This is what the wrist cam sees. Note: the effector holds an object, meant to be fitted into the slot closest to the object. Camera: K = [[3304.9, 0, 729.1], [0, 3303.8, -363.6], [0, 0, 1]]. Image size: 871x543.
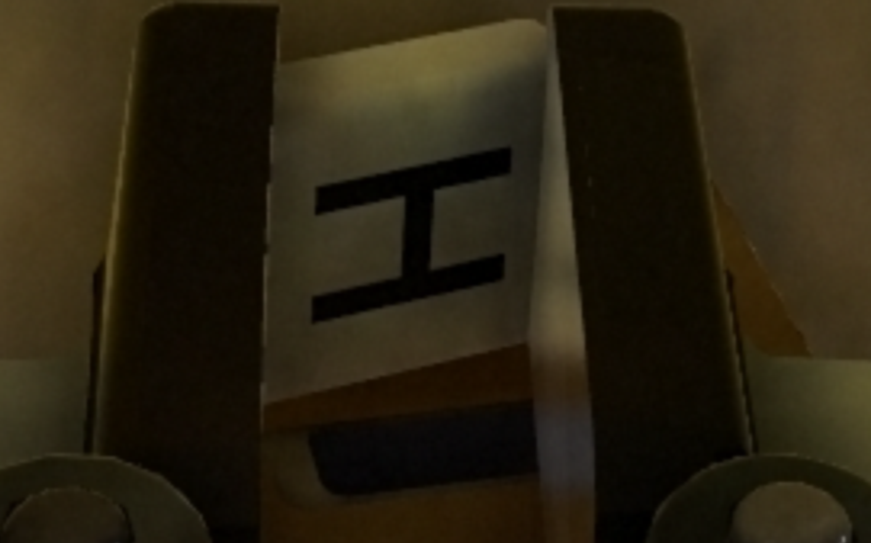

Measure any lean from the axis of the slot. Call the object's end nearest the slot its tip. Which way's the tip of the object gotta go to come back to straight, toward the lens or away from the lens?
Toward
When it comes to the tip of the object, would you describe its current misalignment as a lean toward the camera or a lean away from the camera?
Away
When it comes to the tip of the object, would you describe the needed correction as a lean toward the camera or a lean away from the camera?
Toward
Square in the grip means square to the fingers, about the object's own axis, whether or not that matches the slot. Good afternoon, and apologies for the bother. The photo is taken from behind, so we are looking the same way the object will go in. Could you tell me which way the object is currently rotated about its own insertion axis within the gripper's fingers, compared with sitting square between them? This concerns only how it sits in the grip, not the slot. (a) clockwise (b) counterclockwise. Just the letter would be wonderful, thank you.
b
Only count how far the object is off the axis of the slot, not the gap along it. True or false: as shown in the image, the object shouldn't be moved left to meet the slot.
True
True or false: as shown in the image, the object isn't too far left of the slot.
False
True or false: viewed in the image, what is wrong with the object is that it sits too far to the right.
False
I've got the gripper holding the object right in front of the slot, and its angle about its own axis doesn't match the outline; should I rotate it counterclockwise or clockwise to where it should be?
Rotate it 10° clockwise.
